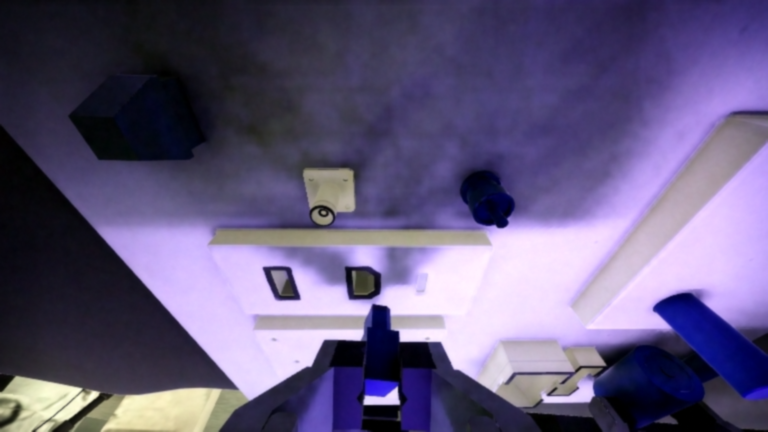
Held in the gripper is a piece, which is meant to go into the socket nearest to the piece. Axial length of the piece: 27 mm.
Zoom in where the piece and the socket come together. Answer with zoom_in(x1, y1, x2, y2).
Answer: zoom_in(240, 220, 450, 430)
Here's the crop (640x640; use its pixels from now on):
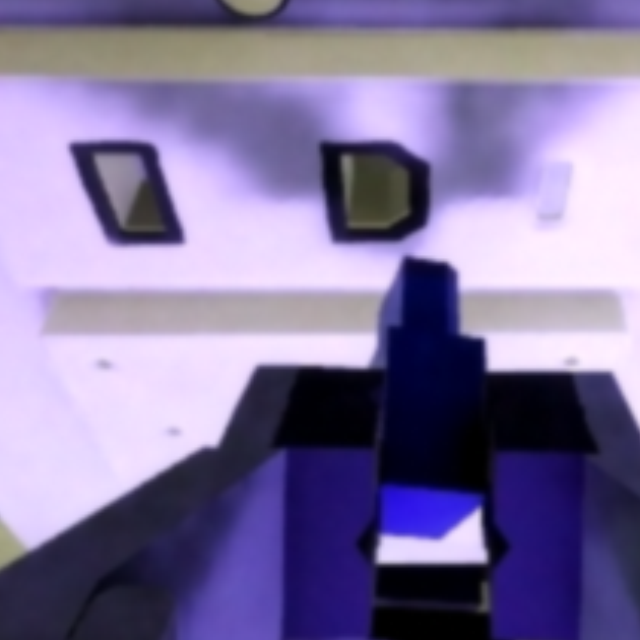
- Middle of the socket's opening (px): (376, 195)
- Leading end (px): (418, 287)
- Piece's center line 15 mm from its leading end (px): (415, 402)
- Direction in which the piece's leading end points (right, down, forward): [0.01, -0.67, 0.74]
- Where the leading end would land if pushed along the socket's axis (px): (419, 214)

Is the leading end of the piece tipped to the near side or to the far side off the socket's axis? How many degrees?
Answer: 6° to the near side

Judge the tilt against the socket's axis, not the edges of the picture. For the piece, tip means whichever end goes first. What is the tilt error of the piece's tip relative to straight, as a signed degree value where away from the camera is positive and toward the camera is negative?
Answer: -6°

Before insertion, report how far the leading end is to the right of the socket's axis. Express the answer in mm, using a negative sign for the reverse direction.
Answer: +6.7

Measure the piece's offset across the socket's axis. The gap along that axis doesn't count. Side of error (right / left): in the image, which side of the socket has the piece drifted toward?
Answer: Right

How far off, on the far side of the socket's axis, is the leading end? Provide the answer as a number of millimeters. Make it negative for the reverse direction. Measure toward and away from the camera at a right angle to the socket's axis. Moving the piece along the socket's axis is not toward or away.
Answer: +4.4

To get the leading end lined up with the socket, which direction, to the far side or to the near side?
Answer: Near side

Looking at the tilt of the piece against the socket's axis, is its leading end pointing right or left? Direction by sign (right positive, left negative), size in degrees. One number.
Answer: +1
